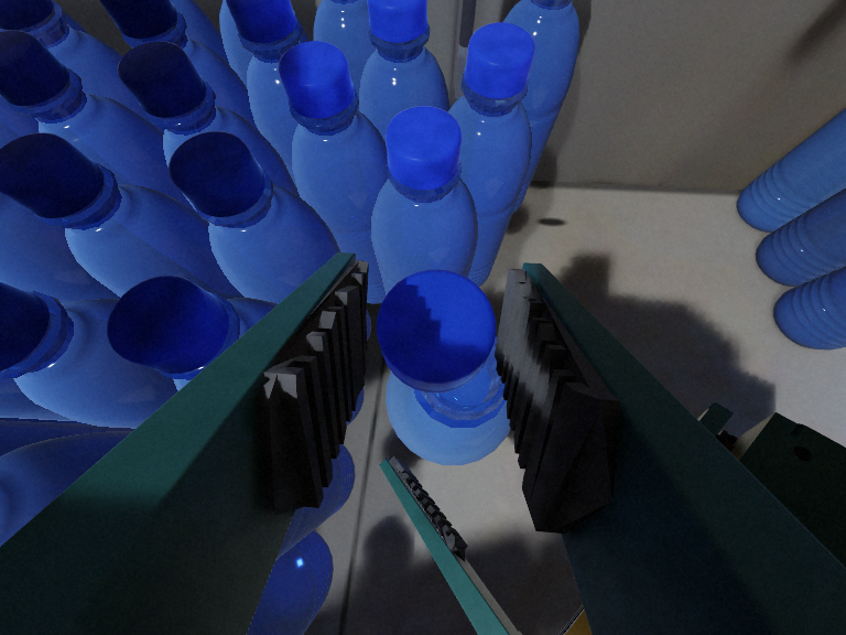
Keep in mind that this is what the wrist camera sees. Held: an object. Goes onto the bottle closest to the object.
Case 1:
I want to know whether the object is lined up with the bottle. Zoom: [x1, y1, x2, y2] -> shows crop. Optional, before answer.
[340, 240, 570, 470]
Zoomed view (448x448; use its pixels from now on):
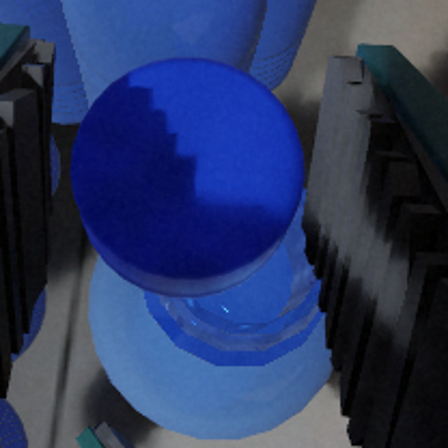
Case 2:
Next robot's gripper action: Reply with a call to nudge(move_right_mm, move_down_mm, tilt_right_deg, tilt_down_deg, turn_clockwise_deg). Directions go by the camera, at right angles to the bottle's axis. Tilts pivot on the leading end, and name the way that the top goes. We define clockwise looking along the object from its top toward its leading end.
nudge(8.6, 6.8, 0, 1, 0)
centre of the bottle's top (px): (246, 245)
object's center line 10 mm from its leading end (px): (186, 167)
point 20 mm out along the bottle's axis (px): (267, 207)
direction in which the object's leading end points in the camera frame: [0.01, 0.35, 0.94]
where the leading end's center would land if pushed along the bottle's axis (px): (184, 198)
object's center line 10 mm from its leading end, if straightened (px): (187, 168)
